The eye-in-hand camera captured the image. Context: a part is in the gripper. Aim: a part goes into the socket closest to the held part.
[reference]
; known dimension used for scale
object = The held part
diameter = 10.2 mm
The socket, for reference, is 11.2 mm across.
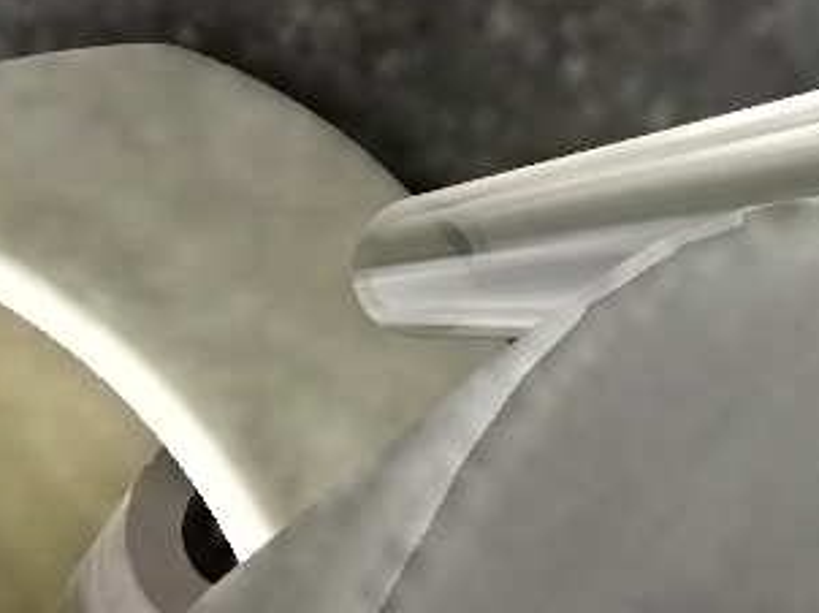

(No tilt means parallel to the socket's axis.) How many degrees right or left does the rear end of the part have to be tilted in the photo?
3.2° right.
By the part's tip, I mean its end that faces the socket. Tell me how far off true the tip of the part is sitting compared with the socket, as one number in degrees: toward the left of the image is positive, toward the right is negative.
-3.2°
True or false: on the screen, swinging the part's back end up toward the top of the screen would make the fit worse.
False
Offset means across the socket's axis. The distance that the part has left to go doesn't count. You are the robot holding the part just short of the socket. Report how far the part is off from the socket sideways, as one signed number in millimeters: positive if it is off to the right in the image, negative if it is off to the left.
-2.0 mm
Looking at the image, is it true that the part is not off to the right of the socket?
Yes
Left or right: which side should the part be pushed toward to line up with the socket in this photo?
right
